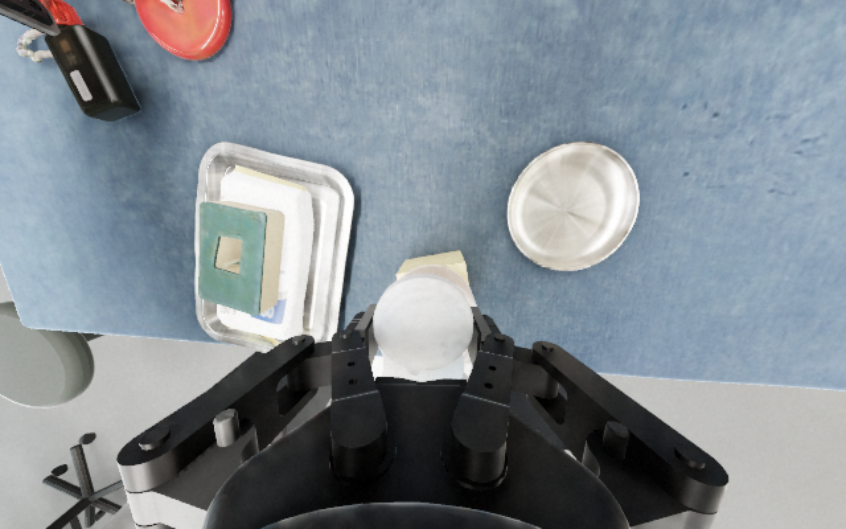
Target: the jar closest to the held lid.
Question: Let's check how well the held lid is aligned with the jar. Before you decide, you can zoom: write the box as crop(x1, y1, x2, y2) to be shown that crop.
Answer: crop(280, 150, 580, 450)
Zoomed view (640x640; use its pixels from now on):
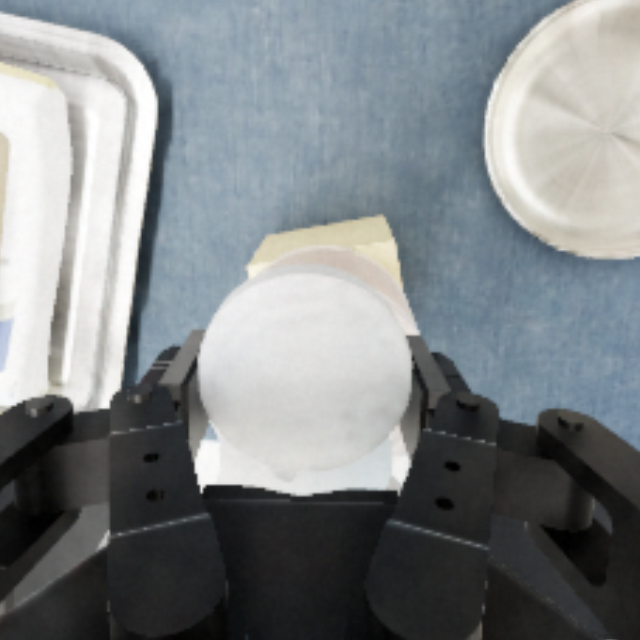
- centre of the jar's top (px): [304, 457]
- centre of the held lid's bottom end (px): [305, 360]
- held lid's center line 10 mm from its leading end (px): [304, 378]
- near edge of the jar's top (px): [314, 377]
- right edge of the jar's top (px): [393, 469]
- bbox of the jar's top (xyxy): [217, 376, 393, 532]
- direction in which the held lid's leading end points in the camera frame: [0.01, -0.22, 0.97]
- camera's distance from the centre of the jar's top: 15.9 cm
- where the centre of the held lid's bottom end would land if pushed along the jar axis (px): [305, 356]
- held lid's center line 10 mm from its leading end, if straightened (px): [302, 378]

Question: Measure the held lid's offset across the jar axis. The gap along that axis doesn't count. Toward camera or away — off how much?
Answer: 29.9 mm toward the camera.

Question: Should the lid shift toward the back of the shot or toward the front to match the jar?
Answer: Toward the back

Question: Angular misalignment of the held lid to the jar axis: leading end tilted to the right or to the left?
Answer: left
